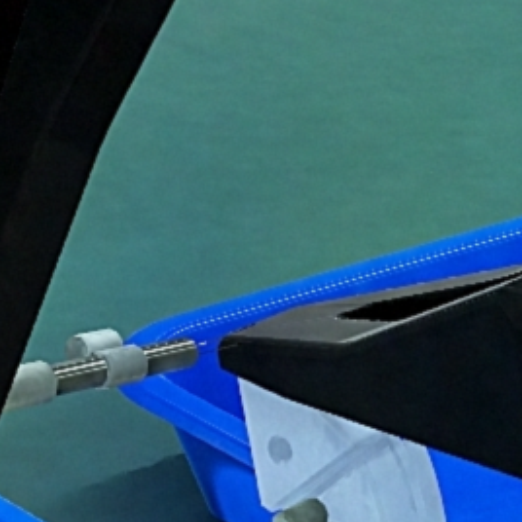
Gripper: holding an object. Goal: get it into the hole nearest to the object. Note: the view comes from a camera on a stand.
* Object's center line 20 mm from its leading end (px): (128, 358)
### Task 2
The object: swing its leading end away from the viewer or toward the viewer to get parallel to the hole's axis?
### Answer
Toward
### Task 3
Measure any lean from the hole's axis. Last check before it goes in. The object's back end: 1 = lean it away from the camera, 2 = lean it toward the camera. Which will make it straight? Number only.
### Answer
1
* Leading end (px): (252, 332)
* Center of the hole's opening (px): (281, 450)
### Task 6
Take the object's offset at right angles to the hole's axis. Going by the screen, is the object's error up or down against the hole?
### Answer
The error is up on the screen.
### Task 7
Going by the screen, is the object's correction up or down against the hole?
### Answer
The correction is down on the screen.
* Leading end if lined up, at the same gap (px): (281, 450)
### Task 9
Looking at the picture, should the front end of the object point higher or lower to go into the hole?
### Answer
higher
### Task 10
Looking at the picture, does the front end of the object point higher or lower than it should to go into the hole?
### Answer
lower
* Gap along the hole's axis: 0.1 mm
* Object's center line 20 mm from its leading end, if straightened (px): (130, 383)
